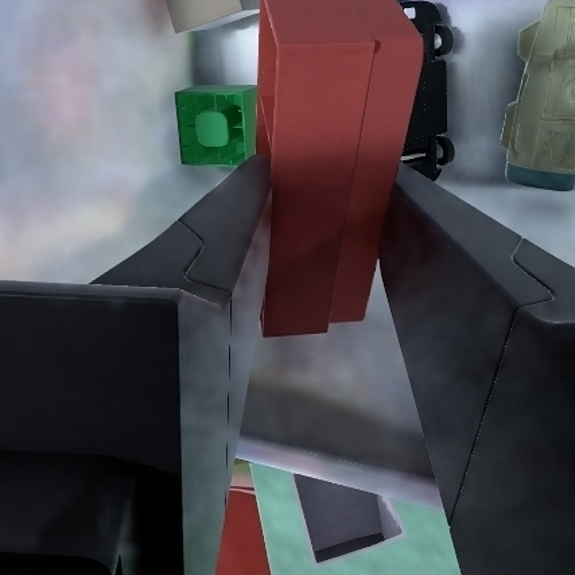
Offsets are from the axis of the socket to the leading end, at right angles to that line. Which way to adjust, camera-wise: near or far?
Near.
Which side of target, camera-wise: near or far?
Far.
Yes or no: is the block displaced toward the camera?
No
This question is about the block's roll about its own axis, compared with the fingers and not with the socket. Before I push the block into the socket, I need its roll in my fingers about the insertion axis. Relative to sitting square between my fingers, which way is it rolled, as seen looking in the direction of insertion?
Counterclockwise
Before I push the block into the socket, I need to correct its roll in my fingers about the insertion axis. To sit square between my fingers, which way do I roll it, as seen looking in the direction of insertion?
Clockwise
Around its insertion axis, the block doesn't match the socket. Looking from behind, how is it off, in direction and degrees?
Clockwise by 6°
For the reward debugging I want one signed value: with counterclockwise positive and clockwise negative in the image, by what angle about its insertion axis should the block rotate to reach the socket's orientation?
6°
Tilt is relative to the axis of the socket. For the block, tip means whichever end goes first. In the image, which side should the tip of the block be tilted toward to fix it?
Right
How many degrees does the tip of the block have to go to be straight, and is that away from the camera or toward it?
11°, toward the camera
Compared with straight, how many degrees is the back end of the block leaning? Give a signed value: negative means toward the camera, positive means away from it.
-11°
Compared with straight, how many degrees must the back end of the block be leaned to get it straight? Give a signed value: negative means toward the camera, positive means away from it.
+11°
